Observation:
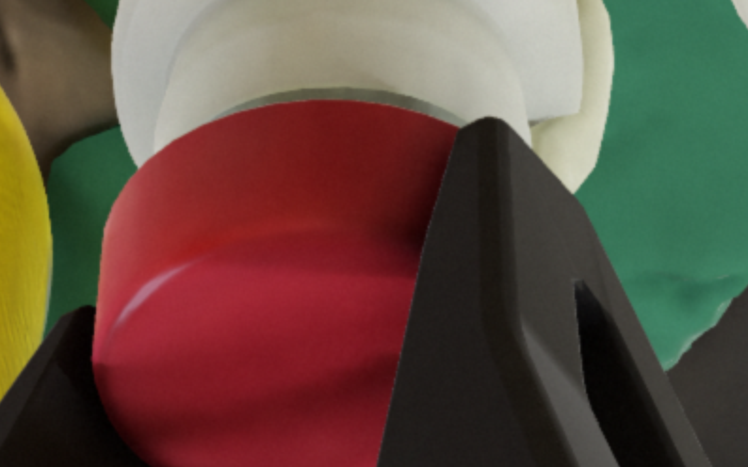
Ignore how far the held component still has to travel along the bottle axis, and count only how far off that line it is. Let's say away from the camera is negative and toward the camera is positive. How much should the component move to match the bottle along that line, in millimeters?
-1.3 mm

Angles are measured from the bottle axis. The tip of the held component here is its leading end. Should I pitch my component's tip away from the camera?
Yes.

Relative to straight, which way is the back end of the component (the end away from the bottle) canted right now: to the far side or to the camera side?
Far side

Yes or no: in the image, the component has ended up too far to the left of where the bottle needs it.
Yes
